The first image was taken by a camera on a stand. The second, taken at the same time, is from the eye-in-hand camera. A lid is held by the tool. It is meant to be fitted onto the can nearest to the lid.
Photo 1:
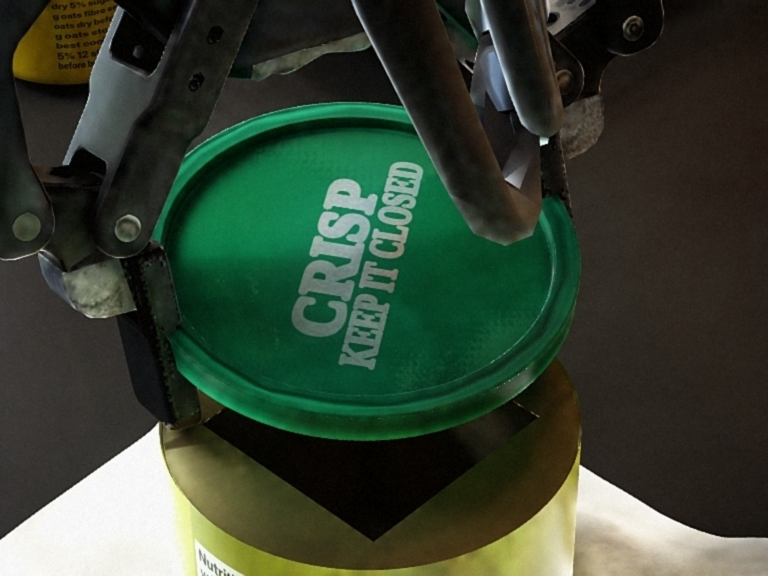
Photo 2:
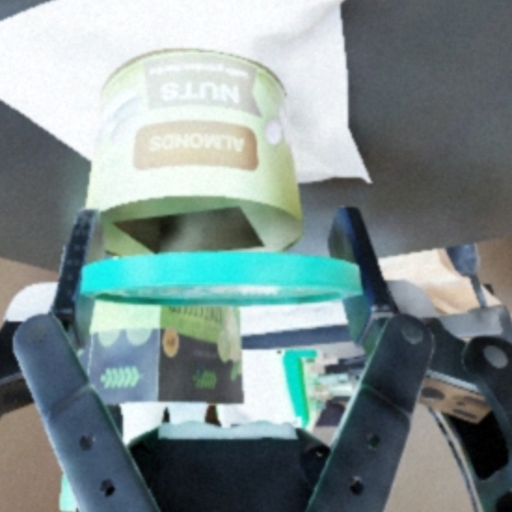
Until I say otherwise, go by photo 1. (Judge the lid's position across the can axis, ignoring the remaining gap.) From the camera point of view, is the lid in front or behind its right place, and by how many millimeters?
Behind, 21.5 mm
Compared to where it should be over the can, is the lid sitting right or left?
left
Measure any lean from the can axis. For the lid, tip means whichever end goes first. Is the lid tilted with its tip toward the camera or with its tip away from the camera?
It's tilted 7° with its tip away from the camera.
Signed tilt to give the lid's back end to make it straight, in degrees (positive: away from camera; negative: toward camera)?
+7°
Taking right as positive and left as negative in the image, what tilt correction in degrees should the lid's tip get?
3°
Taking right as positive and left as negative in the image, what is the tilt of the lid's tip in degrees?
-3°
